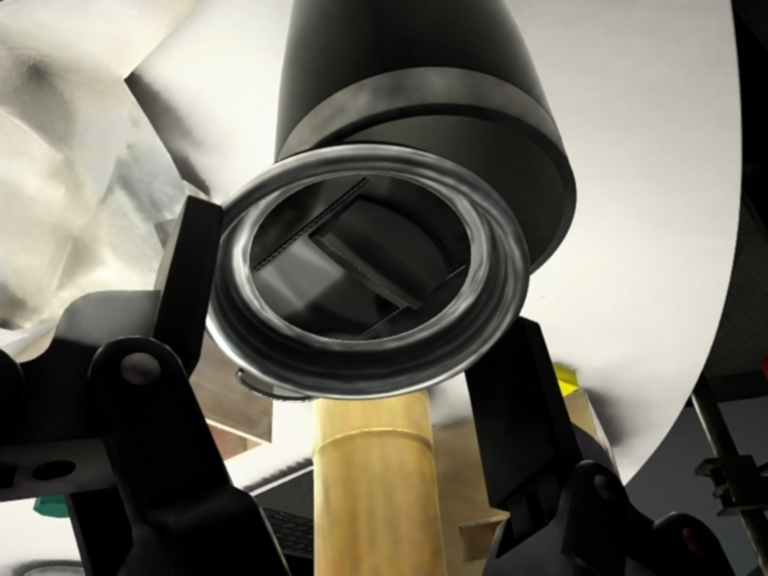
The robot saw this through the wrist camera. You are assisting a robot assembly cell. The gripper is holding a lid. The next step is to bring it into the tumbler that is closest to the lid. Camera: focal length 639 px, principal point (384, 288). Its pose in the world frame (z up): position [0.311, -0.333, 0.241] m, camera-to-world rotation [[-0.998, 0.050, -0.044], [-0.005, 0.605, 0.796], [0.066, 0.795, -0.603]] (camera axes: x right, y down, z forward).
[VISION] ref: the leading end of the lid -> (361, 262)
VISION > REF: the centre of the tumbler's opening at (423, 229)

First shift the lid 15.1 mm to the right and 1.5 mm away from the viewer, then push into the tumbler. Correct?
No. Swing the lid's tail end 9° away from the viewer, pivoting on its leading end. Then make that move, and push it straight in.
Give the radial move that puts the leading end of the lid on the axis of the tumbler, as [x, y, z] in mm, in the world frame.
[-15.1, 0.3, 0.0]
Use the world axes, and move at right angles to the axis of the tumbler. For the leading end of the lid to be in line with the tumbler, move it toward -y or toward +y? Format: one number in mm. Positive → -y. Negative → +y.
-0.3
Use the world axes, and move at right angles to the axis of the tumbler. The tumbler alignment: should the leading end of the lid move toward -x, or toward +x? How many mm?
15.1 mm -x
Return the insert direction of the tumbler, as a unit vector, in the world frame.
[0.00, 0.00, -1.00]
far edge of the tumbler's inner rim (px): (426, 309)
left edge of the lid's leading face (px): (219, 278)
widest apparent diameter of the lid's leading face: 289 px
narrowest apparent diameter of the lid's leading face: 218 px
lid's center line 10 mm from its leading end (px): (363, 293)
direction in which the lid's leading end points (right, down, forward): [-0.07, -0.69, 0.72]
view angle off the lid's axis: 41°
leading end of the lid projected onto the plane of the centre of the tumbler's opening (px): (359, 231)
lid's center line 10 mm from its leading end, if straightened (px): (363, 298)
